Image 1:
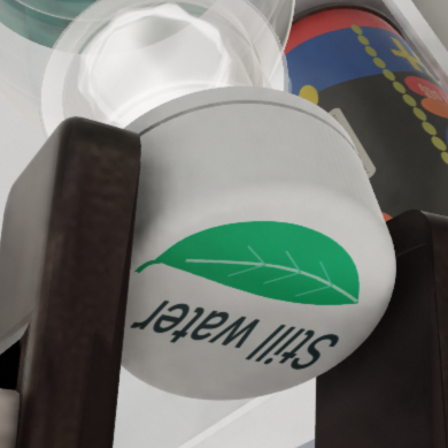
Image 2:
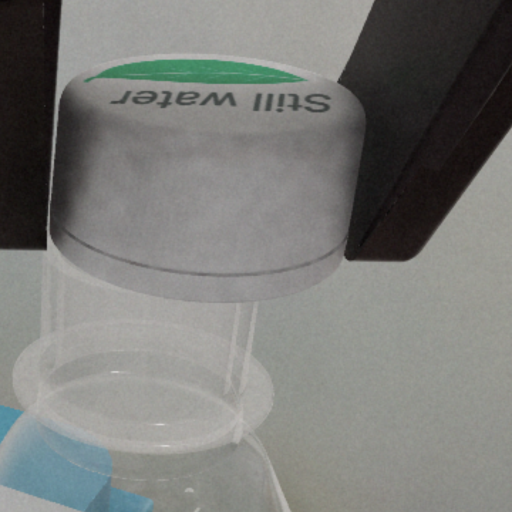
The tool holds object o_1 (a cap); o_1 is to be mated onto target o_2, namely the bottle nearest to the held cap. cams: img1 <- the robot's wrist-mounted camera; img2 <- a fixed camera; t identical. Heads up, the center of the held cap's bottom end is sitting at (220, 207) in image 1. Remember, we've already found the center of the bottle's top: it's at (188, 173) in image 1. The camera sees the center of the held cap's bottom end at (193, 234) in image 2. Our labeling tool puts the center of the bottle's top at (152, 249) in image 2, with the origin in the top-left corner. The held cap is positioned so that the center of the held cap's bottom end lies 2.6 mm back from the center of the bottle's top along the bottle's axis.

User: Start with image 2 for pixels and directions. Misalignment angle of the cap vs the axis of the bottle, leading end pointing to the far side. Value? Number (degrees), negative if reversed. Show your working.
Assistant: If it were straight, the cap would be seen about 70° from end-on
It's seen about 66° from end-on
Its rear end leans 70 - 66 = 4° to the near side, so its leading end points to the far side
Answer: 4
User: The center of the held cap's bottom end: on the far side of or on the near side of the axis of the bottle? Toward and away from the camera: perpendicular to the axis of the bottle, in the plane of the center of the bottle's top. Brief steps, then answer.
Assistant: Image 2: leading end at (193, 234), bottle at (152, 249)
Image 1: leading end at (220, 207), bottle at (188, 173)
Let g be the gap along the axis, d the offset away from image 2's camera, and s the offset to the right in image 2
s ≈ 4.5 mm
In image 2 it looks 2.0 mm out along the axis: 0.93 g + 0.36 d - 0.01 s = 2.0
In image 1 it looks 4.7 mm out along the axis: 0.58 g - 0.56 d + 0.59 s = 4.7
Solving: g = 2.6 mm, d = -1.0 mm
Answer: Near side
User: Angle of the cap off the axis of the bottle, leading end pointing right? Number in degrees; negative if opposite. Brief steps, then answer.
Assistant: Leading end at (193, 234)
10 mm back along its center line: (204, 148)
If it were straight, that would be at (202, 146)
The difference has a component of 1.3 px right
At about 9.45 px/mm, that's 1.3 / 9.45 = 0.1 mm
Its rear end leans asin(0.1 / 10) = 1° that way, so its leading end points left
Answer: -1
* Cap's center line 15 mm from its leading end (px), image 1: (246, 299)
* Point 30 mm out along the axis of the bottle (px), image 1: (247, 357)
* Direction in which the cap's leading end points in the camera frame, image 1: [-0.10, -0.66, 0.74]
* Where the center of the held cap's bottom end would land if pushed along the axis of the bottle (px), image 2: (191, 255)
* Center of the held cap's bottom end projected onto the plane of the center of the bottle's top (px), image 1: (215, 194)
